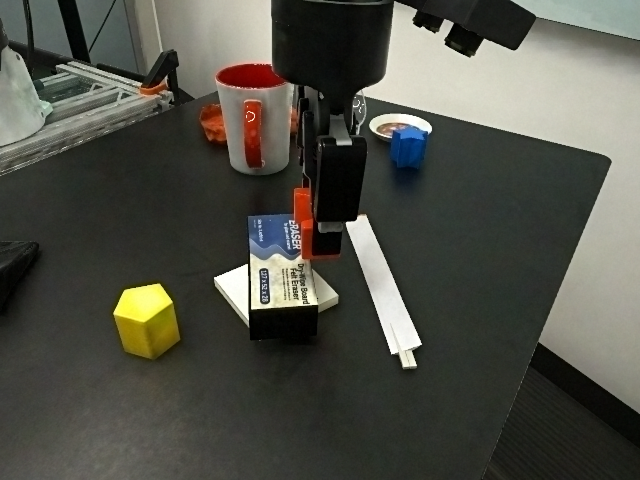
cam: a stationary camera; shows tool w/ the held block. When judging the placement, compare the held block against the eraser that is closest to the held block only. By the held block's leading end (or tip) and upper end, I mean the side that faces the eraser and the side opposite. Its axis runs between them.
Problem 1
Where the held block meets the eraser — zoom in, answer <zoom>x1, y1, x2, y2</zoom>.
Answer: <zoom>220, 160, 460, 400</zoom>
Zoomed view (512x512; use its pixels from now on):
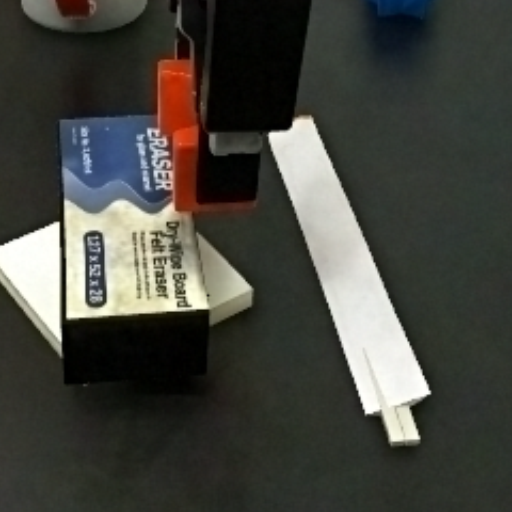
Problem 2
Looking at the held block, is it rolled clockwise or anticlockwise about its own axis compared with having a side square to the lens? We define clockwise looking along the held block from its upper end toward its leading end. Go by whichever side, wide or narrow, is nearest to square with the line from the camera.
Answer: Anticlockwise
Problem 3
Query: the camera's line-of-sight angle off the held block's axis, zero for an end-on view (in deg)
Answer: 56
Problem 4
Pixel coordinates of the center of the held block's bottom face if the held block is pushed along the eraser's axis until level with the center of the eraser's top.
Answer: [203, 201]
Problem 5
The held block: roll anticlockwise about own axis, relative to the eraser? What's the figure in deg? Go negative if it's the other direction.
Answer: 1
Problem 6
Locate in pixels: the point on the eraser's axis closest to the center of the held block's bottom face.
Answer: [124, 167]
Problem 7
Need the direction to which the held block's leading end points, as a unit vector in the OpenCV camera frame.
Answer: [-0.03, 0.82, 0.57]
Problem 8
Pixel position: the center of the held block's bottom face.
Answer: [204, 164]
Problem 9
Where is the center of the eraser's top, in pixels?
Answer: [125, 205]
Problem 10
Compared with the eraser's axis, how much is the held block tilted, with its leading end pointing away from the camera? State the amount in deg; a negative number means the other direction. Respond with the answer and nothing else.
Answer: -1
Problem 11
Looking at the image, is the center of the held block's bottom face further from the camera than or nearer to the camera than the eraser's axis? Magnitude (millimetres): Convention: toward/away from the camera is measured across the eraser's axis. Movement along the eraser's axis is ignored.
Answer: 2.1 mm further
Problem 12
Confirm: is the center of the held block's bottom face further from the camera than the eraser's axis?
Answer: Yes
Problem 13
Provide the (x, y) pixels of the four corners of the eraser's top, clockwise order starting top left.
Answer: [56, 118], [175, 112], [213, 315], [60, 327]
